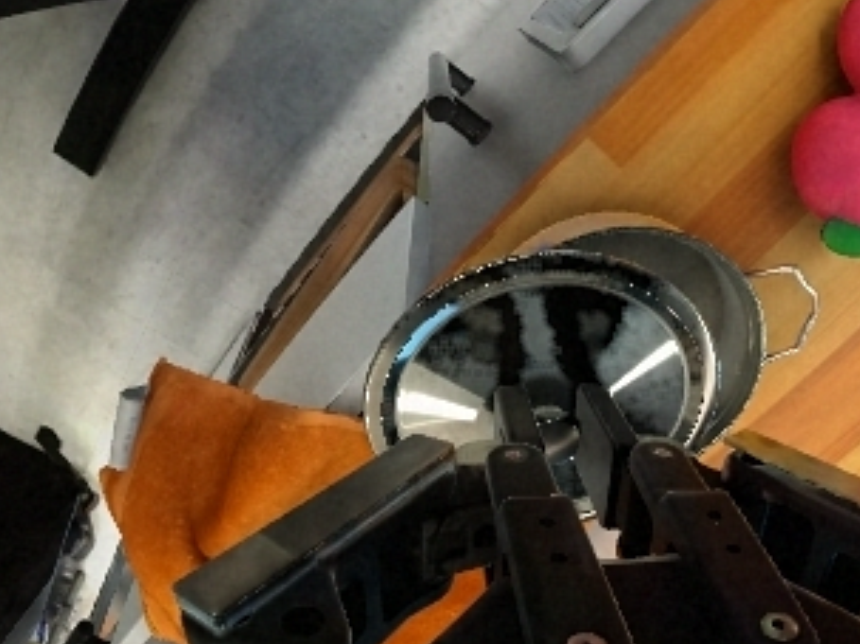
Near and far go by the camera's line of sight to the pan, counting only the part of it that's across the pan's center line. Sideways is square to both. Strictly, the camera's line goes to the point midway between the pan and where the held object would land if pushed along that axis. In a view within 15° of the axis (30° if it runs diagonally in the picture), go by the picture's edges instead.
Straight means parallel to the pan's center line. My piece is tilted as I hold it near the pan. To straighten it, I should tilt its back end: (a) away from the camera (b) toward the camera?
b
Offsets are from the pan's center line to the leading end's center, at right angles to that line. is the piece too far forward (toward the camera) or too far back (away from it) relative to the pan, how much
too far forward, 13.7 mm
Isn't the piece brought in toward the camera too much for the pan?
Yes
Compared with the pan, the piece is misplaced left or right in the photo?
Left
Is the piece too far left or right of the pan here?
left
